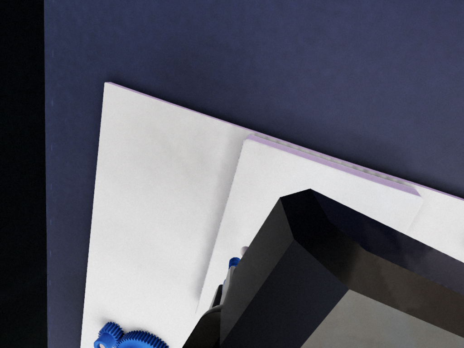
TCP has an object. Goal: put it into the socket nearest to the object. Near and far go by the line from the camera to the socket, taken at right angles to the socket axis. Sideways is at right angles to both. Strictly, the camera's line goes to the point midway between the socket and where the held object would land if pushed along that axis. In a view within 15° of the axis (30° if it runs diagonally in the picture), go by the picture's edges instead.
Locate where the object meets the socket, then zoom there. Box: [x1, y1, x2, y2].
[170, 190, 270, 290]
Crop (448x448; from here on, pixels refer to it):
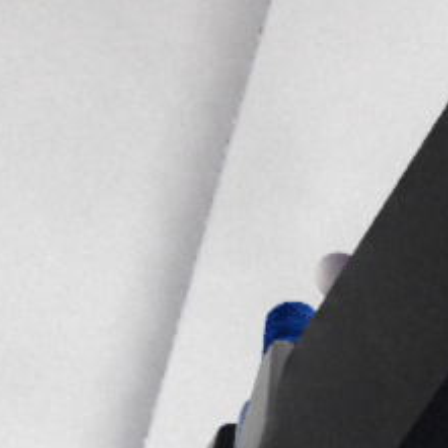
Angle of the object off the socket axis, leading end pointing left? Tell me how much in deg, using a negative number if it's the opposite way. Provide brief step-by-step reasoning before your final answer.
Leading end at [292, 322]
10 mm back along its center line: [289, 369]
If it were straight, that would be at [272, 363]
The difference has a component of 17.4 px right
At about 7.33 px/mm, that's 17.4 / 7.33 = 2.4 mm
Its rear end leans asin(2.4 / 10) = 14° that way, so its leading end points left
So: 14
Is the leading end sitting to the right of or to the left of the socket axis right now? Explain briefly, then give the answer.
Leading end at [292, 322], socket at [342, 279]
Gap along the axis ≈ 13.9 mm
Pushed straight in, it lands at [317, 271]
Its miss has a component of 26.0 px left
Scale that way ≈ 6.57 px/mm
Offset = 26.0 / 6.57 = 4.0 mm
So: Left
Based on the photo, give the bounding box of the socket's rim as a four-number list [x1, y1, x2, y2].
[314, 253, 371, 304]
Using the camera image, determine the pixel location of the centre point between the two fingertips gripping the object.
[280, 409]
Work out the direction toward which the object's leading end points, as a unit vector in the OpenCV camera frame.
[0.06, -0.37, 0.93]
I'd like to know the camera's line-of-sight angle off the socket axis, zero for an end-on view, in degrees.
35°
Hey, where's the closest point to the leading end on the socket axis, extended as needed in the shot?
[319, 330]
